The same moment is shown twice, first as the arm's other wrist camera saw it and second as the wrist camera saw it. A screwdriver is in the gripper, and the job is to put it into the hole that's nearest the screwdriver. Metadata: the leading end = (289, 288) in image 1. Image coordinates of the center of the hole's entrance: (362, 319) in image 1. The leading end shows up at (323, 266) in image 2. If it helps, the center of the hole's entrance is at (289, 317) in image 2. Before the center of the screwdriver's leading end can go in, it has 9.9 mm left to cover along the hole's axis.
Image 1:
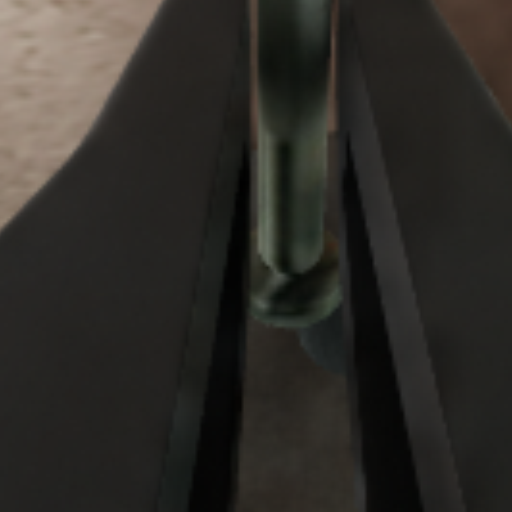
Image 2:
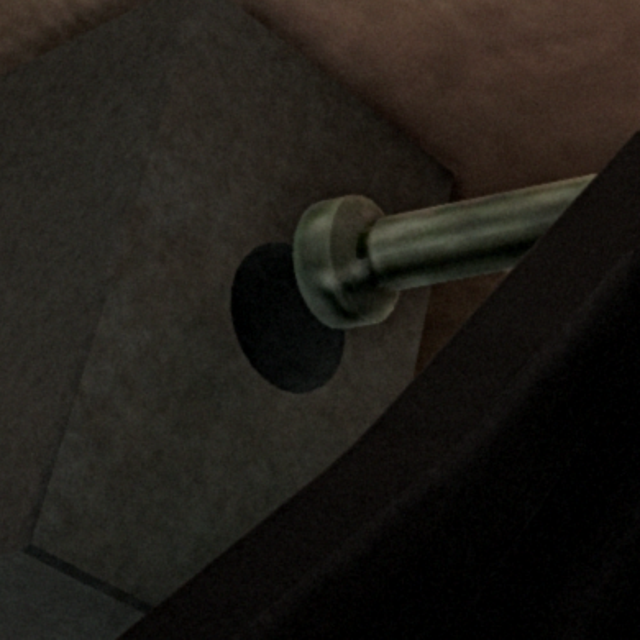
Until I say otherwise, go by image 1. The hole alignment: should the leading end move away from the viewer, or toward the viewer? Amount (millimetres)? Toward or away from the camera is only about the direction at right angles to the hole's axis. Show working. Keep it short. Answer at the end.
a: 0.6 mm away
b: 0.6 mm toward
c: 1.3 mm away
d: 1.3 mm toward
Image 1: leading end at (289, 288), hole at (362, 319)
Image 2: leading end at (323, 266), hole at (289, 317)
Let g be the gap along the axis, d the offset away from image 1's camera, and s the offset to the right in image 1
s ≈ -5.7 mm
In image 1 it looks 4.6 mm out along the axis: 0.53 g + 0.85 d + 0.03 s = 4.6
In image 2 it looks -2.9 mm across the axis (down is positive): -0.8 d + 0.6 s = -2.9
Solving: g = 10.0 mm, d = -0.6 mm
So: a

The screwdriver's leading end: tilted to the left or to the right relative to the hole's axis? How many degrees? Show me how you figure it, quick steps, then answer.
Leading end at (289, 288)
30 mm back along its center line: (293, 65)
If it were straight, that would be at (218, 84)
The difference has a component of 77.0 px to the right
At about 12.85 px/mm, that's 77.0 / 12.85 = 6.0 mm
Its back end leans asin(6.0 / 30) = 12° that way, so its leading end points to the left
So: Left, 12°
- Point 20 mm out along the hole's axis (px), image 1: (328, 202)
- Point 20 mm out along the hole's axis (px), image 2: (467, 257)
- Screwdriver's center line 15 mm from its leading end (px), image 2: (488, 234)
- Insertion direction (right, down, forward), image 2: [-0.77, 0.27, 0.57]
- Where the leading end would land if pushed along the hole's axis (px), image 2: (237, 296)
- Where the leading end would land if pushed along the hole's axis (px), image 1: (308, 341)
